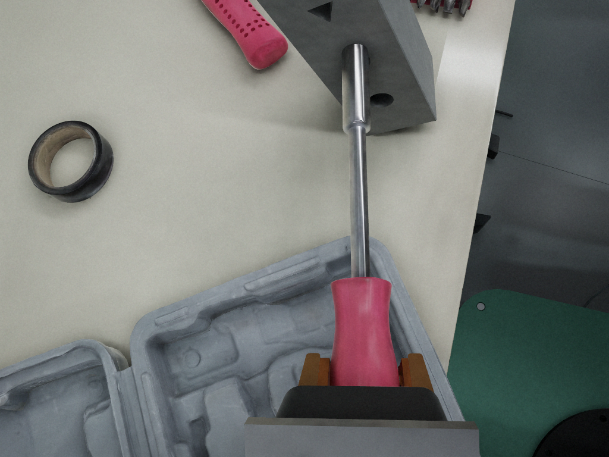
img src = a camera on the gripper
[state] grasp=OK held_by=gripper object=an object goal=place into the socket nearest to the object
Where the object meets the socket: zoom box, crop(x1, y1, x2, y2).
crop(270, 30, 420, 180)
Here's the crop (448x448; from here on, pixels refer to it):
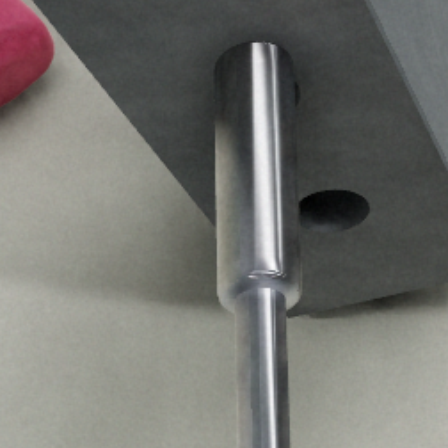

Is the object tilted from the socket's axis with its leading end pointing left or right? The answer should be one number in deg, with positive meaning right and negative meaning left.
-1

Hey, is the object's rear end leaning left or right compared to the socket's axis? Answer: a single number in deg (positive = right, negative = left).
1

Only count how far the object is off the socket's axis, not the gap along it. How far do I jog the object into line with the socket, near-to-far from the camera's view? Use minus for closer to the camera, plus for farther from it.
+6 mm

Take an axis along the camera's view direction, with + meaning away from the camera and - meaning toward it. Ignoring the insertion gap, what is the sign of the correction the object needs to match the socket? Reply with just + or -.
+

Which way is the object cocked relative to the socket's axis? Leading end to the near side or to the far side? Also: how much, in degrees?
0°
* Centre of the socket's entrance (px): (257, 97)
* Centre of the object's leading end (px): (253, 66)
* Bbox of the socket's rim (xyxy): [214, 68, 300, 124]
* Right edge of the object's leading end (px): (293, 63)
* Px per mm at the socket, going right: 7.6
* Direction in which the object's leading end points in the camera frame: [0.01, -0.95, 0.30]
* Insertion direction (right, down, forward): [0.02, -0.95, 0.30]
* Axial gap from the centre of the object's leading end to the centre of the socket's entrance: 0 mm
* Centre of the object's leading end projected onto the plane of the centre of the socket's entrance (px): (253, 65)
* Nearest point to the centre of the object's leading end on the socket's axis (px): (257, 98)
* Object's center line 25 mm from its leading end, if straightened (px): (255, 238)
